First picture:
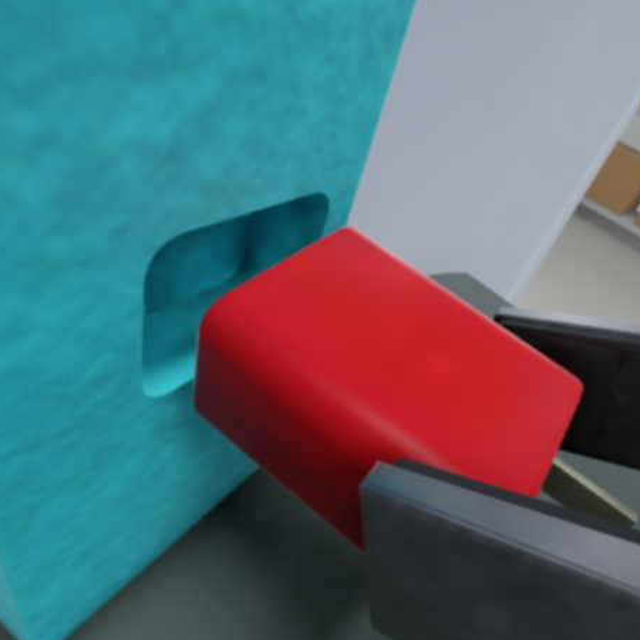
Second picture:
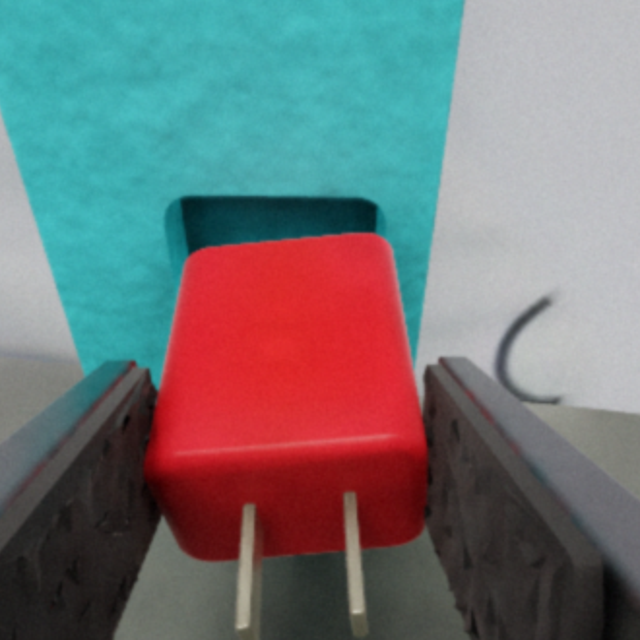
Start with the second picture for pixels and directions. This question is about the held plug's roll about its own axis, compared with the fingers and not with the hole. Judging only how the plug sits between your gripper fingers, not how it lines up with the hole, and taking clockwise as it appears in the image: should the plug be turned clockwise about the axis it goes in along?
Yes
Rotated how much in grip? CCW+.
+7.0°
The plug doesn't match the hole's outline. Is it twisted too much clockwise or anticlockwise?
anticlockwise
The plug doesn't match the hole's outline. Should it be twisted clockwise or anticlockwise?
clockwise
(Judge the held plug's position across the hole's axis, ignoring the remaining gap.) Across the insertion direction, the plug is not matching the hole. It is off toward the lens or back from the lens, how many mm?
Back from the lens, 3.0 mm.
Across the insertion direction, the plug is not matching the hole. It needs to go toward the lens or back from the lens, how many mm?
Toward the lens, 3.0 mm.
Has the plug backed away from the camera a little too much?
Yes
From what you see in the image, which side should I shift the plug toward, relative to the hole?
The left
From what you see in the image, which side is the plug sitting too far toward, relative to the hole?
The right
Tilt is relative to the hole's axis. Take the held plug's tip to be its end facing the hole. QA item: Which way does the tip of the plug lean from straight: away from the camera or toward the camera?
The tip leans 3.6° toward the camera.
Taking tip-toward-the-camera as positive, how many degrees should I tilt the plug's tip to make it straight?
-3.6 degrees
